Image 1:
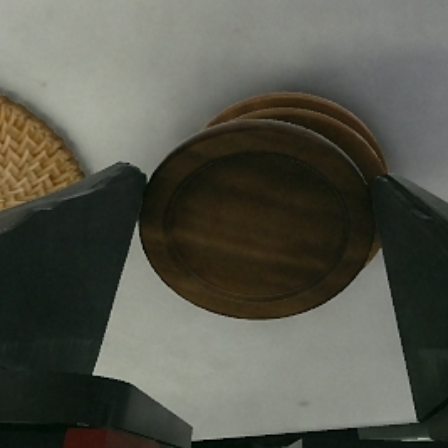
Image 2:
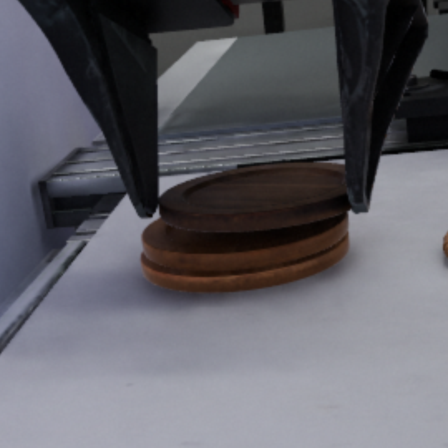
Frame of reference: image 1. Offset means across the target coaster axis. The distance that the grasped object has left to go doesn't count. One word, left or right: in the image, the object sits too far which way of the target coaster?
left

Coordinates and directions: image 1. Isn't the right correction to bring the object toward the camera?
No

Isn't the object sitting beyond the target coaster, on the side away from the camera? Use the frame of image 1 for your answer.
No
